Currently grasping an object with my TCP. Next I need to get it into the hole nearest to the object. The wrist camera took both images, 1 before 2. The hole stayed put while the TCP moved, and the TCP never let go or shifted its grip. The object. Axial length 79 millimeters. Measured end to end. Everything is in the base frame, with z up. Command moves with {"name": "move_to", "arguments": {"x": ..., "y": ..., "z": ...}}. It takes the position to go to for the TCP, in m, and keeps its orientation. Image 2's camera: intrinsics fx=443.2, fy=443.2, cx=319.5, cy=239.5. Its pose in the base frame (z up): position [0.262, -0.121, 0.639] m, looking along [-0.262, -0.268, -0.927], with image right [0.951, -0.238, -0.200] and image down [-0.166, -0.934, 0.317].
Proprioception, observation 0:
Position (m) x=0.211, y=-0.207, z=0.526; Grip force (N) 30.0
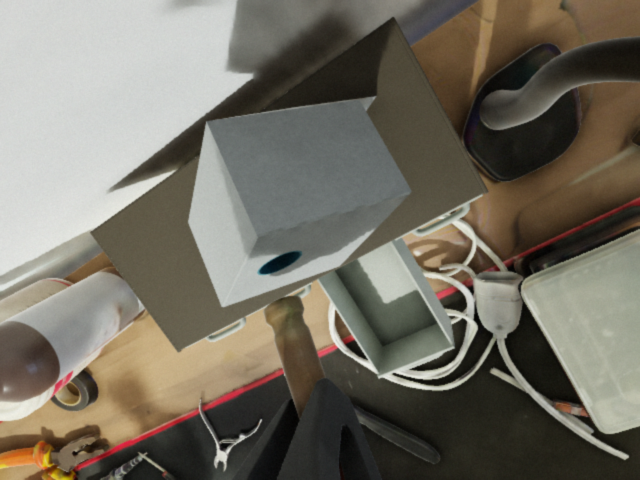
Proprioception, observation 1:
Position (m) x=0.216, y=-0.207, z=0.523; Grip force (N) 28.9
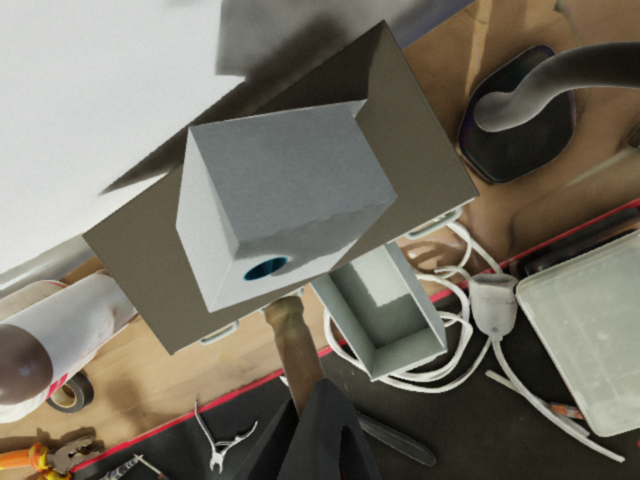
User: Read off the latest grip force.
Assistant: 28.9 N
